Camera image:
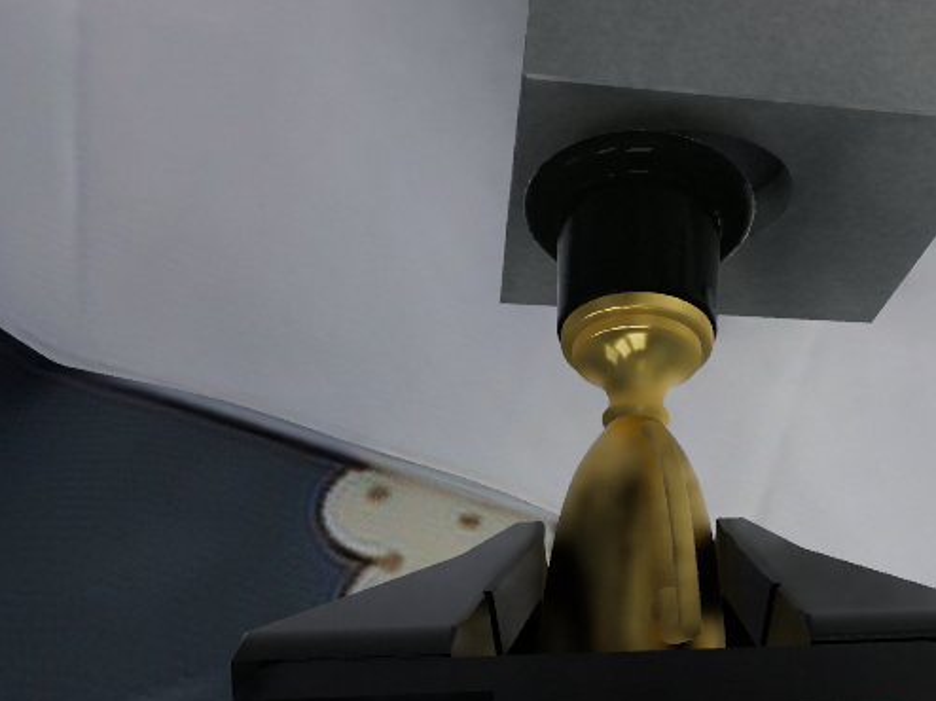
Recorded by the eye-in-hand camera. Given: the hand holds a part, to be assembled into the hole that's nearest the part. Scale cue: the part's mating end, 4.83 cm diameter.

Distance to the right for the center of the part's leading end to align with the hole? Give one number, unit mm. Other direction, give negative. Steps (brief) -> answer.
Leading end at (639, 208), hole at (678, 195)
Gap along the axis ≈ 12.0 mm
Pushed straight in, it lands at (640, 161)
Its miss has a component of 38.3 px to the left
Scale that way ≈ 4.5 px/mm
Offset = 38.3 / 4.5 = 8.5 mm
Final answer: 8.5
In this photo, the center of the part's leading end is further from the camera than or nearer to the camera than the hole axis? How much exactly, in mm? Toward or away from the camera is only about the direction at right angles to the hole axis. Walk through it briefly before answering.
Leading end at (639, 208), hole at (678, 195)
Gap along the axis ≈ 12.0 mm
Pushed straight in, it lands at (640, 161)
Its miss has a component of 34.2 px nearer to the camera
Scale that way ≈ 2.4 px/mm
Offset = 34.2 / 2.4 = 14.3 mm
Final answer: Nearer, 14.3 mm
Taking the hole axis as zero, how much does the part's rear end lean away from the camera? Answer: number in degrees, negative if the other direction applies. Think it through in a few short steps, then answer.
If it were straight, the part would be seen about 59° from end-on
It's seen about 50° from end-on
Its rear end leans 59 - 50 = 9° nearer to the camera, so its leading end points further from the camera
Final answer: -9
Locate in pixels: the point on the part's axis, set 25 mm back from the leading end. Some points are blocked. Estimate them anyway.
(638, 308)
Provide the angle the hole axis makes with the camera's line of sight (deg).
59°
